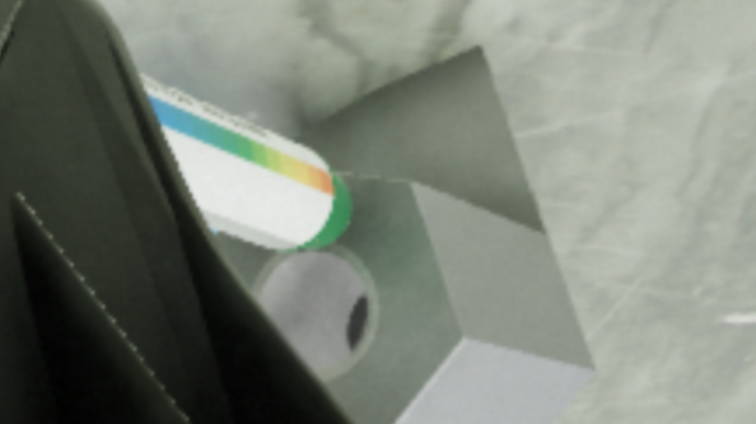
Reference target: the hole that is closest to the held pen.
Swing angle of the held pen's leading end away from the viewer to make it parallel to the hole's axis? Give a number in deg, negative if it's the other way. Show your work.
If it were straight, the held pen would be seen about 27° from end-on
It's seen about 26° from end-on
Its back end leans 27 - 26 = 1° toward the viewer, so its leading end points away from the viewer
Answer: -1

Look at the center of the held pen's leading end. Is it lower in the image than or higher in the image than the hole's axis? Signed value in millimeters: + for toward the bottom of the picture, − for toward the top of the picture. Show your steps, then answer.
Leading end at [314, 208], hole at [312, 310]
Gap along the axis ≈ 2.3 mm
Pushed straight in, it lands at [324, 212]
Its miss has a component of 97.9 px toward the top of the picture
Scale that way ≈ 9.38 px/mm
Offset = 97.9 / 9.38 = 10.4 mm
Answer: -10.4
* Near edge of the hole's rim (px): [365, 327]
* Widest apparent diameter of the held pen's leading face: 84 px
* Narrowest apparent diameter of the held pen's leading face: 76 px
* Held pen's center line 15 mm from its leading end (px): [252, 184]
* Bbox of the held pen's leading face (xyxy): [276, 167, 353, 250]
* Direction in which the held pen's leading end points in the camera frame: [0.54, 0.20, 0.82]
